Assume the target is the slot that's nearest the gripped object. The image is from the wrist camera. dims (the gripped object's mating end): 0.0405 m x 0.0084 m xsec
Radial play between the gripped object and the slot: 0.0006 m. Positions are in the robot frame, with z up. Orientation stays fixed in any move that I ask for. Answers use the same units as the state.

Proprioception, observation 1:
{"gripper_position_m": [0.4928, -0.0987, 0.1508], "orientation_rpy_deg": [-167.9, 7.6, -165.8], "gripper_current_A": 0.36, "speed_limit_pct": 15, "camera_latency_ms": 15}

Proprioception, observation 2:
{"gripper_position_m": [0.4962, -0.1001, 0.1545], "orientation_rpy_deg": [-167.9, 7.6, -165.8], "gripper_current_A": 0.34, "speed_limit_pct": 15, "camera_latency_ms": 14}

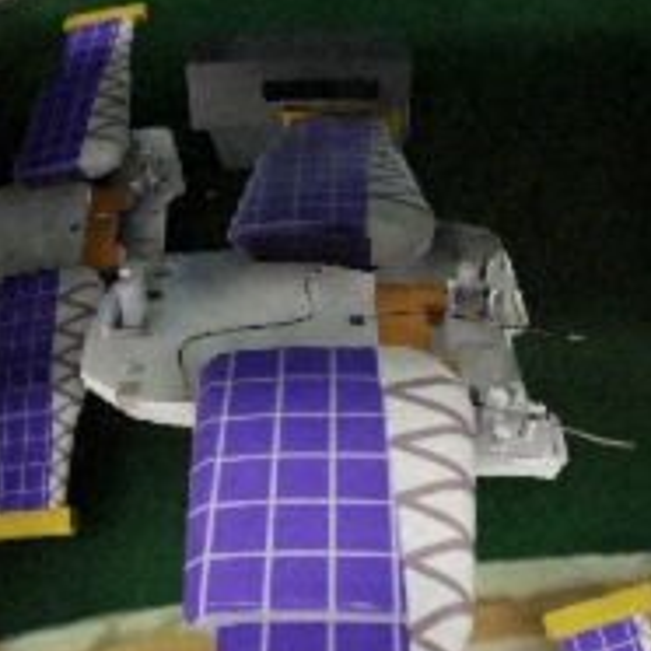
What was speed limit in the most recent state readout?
15%
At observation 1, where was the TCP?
[0.4928, -0.0987, 0.1508]
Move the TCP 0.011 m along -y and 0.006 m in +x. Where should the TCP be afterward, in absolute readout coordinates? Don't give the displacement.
[0.5022, -0.1111, 0.1545]
